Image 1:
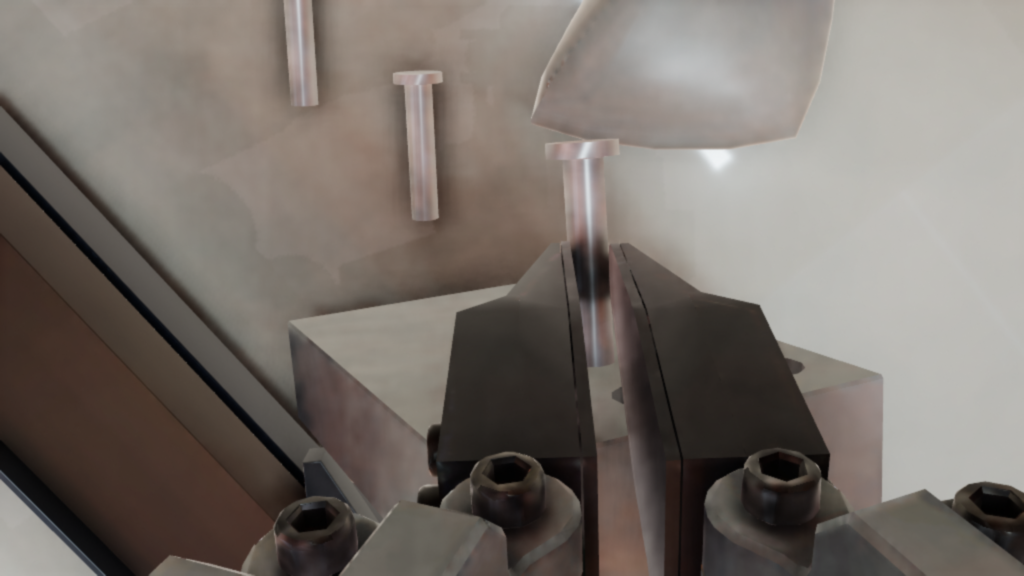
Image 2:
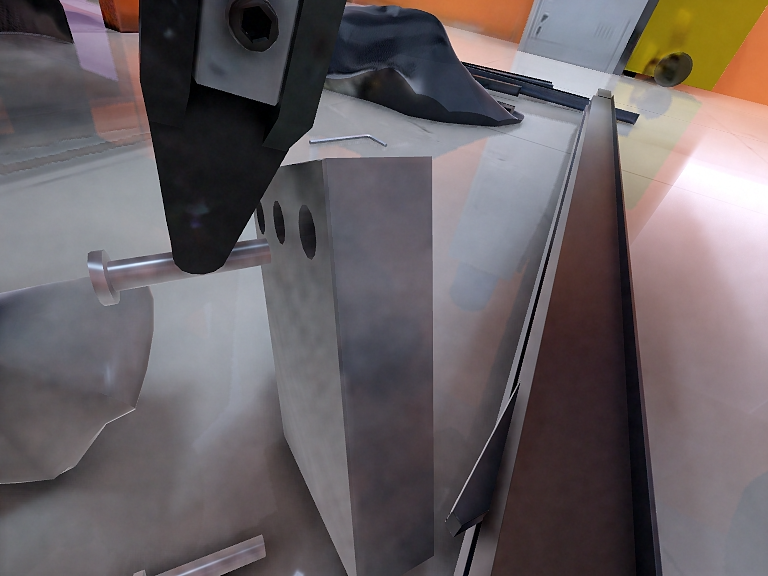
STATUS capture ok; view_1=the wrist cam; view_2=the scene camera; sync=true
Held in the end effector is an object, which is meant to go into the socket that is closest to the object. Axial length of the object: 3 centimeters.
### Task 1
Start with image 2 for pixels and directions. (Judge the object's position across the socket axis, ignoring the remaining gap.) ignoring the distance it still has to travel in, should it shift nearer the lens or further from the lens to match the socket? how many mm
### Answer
further from the lens, 4 mm
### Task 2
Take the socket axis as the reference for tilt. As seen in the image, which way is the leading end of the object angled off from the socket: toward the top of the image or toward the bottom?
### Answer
top
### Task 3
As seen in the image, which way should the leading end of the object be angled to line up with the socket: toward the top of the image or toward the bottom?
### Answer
bottom
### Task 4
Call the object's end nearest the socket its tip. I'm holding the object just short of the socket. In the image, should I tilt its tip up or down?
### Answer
Down
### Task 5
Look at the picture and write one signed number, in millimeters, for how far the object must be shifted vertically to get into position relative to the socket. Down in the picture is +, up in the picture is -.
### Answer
-6 mm
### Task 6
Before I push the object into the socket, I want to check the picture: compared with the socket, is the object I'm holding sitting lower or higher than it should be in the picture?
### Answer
lower
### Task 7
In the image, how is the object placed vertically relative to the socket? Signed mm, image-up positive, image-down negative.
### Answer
-6 mm
